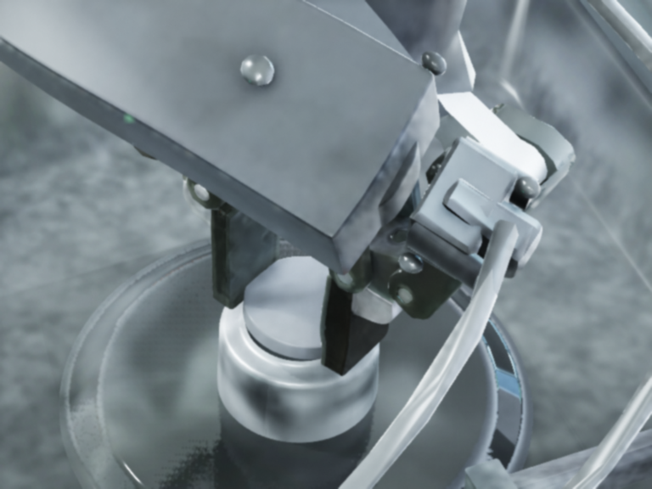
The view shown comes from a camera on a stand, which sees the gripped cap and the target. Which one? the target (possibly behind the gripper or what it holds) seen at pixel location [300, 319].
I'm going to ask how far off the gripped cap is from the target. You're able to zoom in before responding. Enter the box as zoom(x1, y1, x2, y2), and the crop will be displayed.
zoom(220, 229, 480, 489)
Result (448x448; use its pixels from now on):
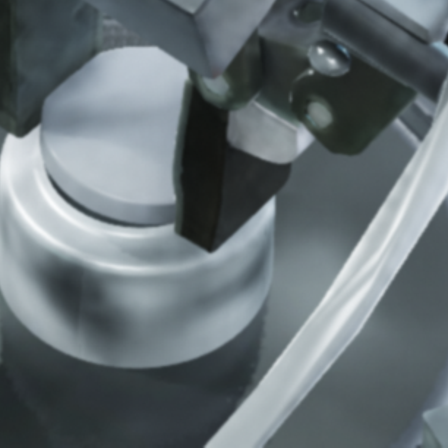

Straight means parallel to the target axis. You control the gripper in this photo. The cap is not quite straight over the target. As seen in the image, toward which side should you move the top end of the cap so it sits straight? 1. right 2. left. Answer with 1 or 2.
2

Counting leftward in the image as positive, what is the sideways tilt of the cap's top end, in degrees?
-2°

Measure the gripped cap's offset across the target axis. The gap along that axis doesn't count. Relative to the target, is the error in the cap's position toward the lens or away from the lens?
Toward the lens

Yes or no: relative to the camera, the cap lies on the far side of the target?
No

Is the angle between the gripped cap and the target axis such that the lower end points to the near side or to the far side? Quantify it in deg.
1° to the near side

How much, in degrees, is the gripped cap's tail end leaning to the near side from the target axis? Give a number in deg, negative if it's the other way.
-1
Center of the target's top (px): x=139, y=156
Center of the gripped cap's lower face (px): x=147, y=146
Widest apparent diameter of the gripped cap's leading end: 217 px
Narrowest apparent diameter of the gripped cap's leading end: 157 px
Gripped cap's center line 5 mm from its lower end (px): x=149, y=125
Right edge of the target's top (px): x=241, y=161
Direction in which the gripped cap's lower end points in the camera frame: [-0.07, 0.71, 0.70]
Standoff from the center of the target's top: 5.3 mm
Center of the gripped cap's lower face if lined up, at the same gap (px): x=140, y=133
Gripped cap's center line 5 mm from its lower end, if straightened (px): x=149, y=125
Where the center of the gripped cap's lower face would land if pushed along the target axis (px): x=146, y=169
